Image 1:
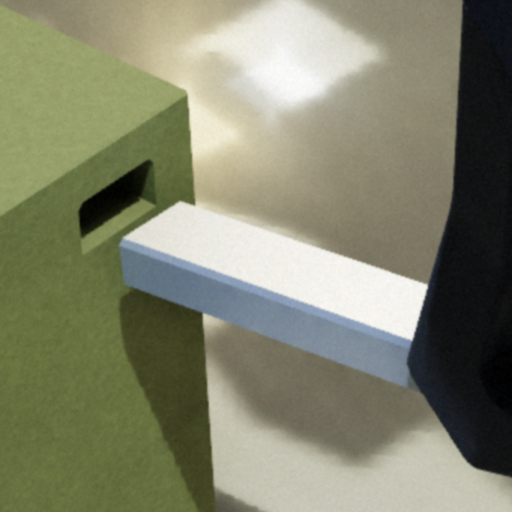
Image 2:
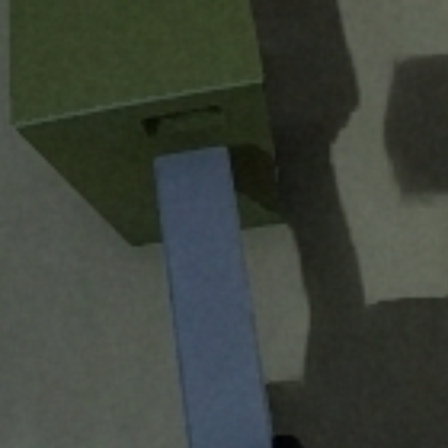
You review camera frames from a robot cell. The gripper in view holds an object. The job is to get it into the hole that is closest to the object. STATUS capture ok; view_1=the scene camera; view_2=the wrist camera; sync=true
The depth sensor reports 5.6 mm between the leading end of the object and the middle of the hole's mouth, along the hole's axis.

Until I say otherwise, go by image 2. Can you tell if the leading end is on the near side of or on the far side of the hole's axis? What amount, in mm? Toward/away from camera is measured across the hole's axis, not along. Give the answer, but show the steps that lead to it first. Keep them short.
Image 2: leading end at (191, 160), hole at (183, 121)
Image 1: leading end at (154, 241), hole at (117, 205)
Let g be the gap along the axis, d the offset away from image 2's camera, and s the offset to the right in image 2
s ≈ 0.5 mm
In image 2 it looks 6.2 mm out along the axis: 0.91 g + 0.41 d = 6.2
In image 1 it looks 1.9 mm across the axis (down is positive): 0.77 d - 0.63 s = 1.9
Solving: g = 5.5 mm, d = 2.9 mm
So: 2.9 mm to the far side
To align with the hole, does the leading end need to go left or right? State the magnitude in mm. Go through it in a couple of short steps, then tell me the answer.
Leading end at (191, 160), hole at (183, 121)
Gap along the axis ≈ 5.6 mm
Pushed straight in, it lands at (187, 128)
Its miss has a component of 3.1 px right
Scale that way ≈ 6.31 px/mm
Offset = 3.1 / 6.31 = 0.5 mm
So: 0.5 mm left
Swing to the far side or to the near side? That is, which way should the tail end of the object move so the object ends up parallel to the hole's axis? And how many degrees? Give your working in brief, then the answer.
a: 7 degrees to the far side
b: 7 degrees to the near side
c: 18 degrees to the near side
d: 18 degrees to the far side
If it were straight, the object would be seen about 69° from end-on
It's seen about 62° from end-on
Its tail end leans 69 - 62 = 7° to the near side, so its leading end points to the far side
So: a
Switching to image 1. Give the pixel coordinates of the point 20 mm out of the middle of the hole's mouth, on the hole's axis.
(242, 267)
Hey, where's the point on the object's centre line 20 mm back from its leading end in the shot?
(281, 286)
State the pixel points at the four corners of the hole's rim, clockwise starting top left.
(77, 205), (152, 156), (156, 205), (82, 255)
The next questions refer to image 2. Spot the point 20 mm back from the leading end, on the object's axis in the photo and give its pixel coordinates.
(208, 279)
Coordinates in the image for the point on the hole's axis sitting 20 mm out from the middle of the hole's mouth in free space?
(199, 244)
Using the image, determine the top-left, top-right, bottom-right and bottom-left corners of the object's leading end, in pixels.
(152, 157), (226, 145), (229, 162), (158, 174)
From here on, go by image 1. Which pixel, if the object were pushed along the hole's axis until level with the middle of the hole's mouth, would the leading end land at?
(120, 224)
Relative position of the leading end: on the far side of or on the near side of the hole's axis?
Far side
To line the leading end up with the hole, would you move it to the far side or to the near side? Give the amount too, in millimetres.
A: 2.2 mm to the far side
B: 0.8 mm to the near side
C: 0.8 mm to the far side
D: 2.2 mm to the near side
D
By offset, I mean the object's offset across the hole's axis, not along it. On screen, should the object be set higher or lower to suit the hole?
higher
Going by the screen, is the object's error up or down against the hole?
The error is down on the screen.
